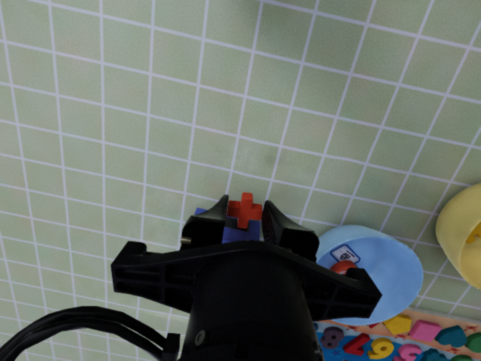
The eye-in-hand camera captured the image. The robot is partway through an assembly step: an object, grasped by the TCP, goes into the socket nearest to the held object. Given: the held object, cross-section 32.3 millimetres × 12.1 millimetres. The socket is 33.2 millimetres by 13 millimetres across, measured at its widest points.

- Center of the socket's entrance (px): (231, 223)
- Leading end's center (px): (242, 224)
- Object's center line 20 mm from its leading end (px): (245, 207)
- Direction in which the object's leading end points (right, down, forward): [-0.15, 0.89, 0.44]
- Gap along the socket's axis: 8.2 mm
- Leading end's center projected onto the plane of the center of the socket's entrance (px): (240, 230)

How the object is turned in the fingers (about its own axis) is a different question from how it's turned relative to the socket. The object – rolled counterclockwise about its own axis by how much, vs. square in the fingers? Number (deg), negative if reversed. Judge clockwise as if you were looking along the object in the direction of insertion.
-1

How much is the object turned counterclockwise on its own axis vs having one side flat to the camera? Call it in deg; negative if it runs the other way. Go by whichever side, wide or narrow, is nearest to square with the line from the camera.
6

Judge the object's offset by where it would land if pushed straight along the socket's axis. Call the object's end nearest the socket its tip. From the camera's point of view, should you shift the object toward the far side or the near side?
The far side

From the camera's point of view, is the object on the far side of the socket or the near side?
The near side
